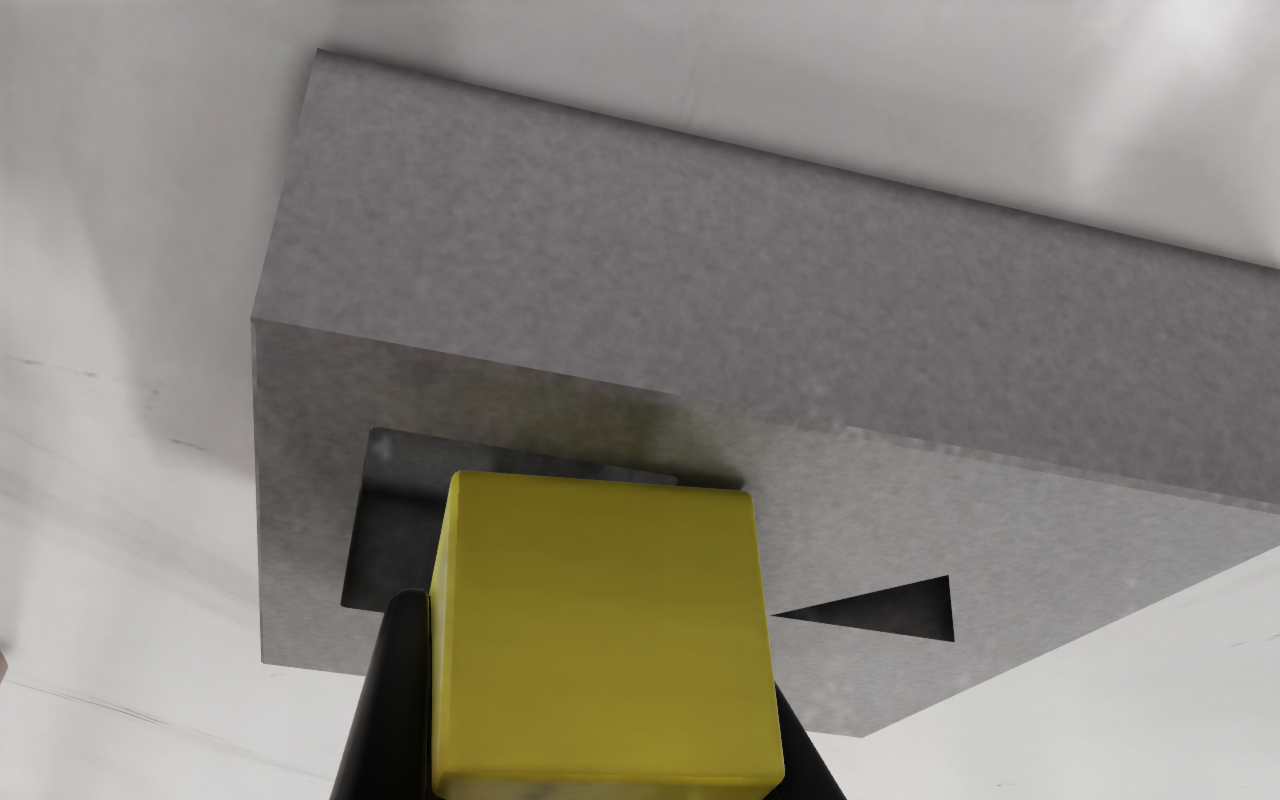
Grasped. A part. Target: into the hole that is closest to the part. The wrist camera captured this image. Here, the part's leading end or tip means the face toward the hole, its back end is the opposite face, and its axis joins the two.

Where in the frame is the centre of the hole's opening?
(483, 552)

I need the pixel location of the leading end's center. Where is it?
(557, 603)

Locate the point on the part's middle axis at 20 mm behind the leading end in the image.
(559, 776)

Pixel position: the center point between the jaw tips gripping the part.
(557, 638)

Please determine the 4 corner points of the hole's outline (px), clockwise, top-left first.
(370, 425), (681, 477), (559, 636), (339, 606)

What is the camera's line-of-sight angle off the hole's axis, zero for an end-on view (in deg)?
70 degrees

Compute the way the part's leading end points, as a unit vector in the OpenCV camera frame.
[-0.05, -0.82, 0.56]

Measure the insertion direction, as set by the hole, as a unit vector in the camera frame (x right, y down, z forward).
[0.06, -0.88, 0.47]

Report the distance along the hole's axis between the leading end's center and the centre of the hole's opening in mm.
5.4 mm

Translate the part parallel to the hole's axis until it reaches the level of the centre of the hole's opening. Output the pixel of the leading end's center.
(561, 558)

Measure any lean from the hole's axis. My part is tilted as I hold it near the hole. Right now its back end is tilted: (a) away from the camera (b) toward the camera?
b

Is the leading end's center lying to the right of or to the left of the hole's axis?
right

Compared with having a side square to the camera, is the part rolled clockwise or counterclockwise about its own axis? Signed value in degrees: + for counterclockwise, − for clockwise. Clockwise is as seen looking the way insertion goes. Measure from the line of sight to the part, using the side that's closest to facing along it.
-10

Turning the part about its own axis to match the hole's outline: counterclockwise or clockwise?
clockwise

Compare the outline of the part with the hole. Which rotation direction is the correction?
Clockwise

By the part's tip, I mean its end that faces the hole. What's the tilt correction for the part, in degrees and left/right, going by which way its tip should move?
5° right

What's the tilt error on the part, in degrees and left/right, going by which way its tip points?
5° left

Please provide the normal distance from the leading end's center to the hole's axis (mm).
9.1 mm
